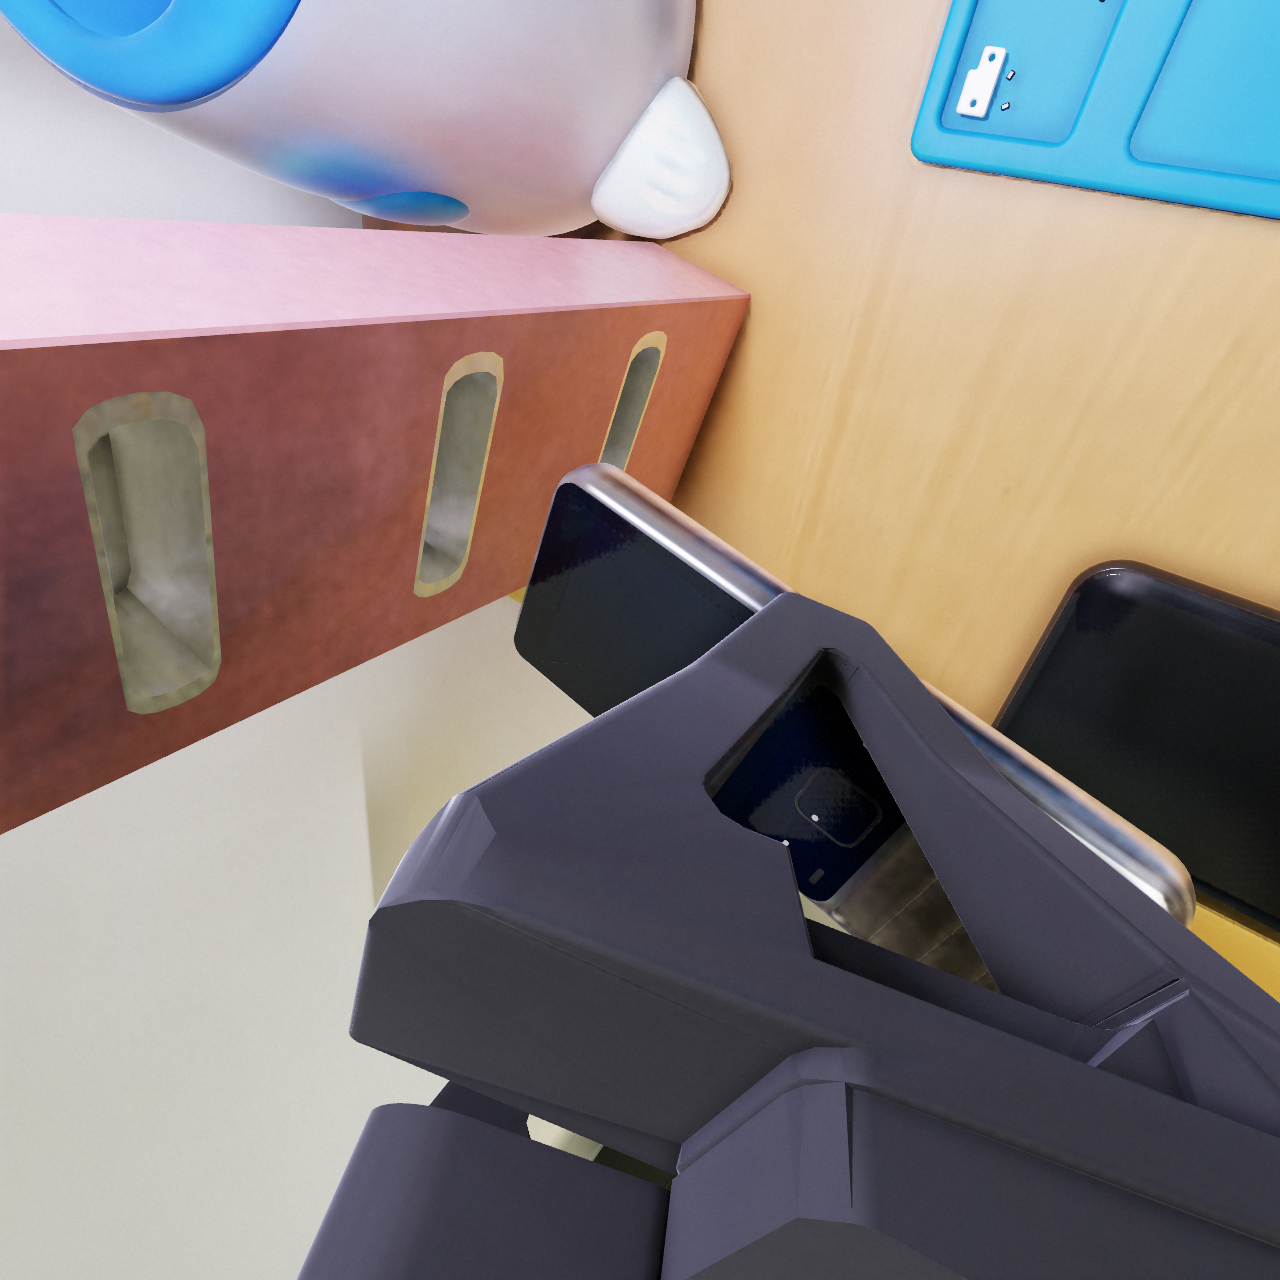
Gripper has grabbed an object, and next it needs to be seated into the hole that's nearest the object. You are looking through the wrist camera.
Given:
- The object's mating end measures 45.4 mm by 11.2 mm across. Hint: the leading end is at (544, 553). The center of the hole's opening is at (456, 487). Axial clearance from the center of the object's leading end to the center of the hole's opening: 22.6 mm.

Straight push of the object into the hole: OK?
Not yet. Shift the object 0.002 m toward the camera. Then guide it straight in.
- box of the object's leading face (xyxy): [511, 463, 580, 628]
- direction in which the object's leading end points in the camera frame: [-0.76, -0.59, 0.29]
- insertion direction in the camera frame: [-0.76, -0.57, 0.30]
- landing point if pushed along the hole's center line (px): (460, 491)
